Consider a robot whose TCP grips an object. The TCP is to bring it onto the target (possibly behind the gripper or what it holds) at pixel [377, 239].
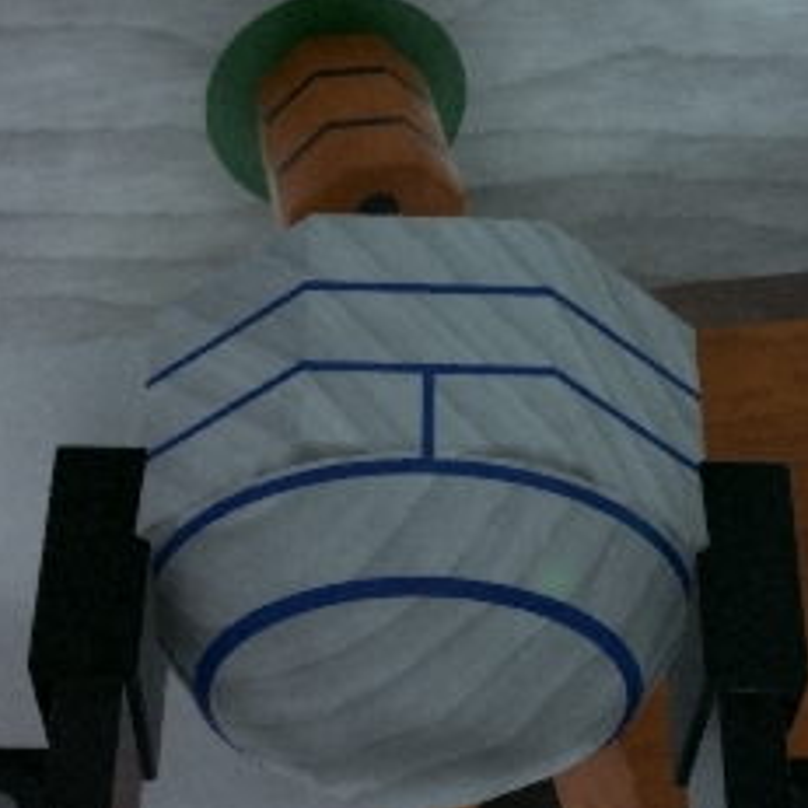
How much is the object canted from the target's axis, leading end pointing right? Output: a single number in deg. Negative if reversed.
13.3
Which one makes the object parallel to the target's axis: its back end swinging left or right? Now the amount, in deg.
13.3° right
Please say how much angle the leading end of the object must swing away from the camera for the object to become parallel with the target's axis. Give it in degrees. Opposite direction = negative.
10.0
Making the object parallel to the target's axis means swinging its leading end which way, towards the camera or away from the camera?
away
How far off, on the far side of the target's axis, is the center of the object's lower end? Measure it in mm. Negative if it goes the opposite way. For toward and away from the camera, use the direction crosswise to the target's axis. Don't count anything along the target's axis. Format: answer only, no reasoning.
-4.8
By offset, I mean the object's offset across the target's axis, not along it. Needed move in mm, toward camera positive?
-4.8 mm
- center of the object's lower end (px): [423, 386]
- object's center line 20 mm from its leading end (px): [420, 622]
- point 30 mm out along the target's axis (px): [446, 482]
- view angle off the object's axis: 53.0°
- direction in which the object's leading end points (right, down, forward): [-0.02, -0.79, 0.61]
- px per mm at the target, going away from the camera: 9.5
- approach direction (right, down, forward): [-0.23, -0.63, 0.74]
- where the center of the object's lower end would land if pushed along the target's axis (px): [368, 194]
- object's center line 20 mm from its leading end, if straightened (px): [478, 579]
